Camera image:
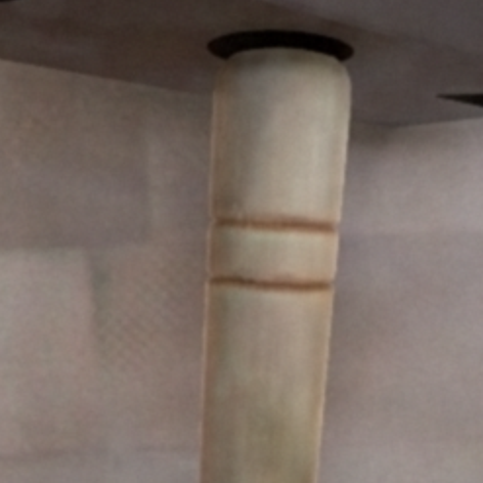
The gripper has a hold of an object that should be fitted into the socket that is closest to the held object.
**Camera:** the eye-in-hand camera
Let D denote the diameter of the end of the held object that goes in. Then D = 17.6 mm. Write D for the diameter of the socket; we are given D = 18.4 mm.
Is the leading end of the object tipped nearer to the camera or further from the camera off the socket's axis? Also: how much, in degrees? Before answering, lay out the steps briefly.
If it were straight, the object would be seen about 77° from end-on
It's seen about 79° from end-on
Its back end leans 79 - 77 = 2° further from the camera, so its leading end points nearer to the camera
=> 2 degrees nearer
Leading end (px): (283, 55)
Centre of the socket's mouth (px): (279, 51)
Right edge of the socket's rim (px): (354, 54)
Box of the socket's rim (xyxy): [206, 30, 354, 68]
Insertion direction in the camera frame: [0.05, -0.97, -0.22]

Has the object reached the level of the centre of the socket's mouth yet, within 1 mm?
Yes
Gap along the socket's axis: 0.5 mm
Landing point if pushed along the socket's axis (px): (284, 51)
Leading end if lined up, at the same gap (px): (279, 55)
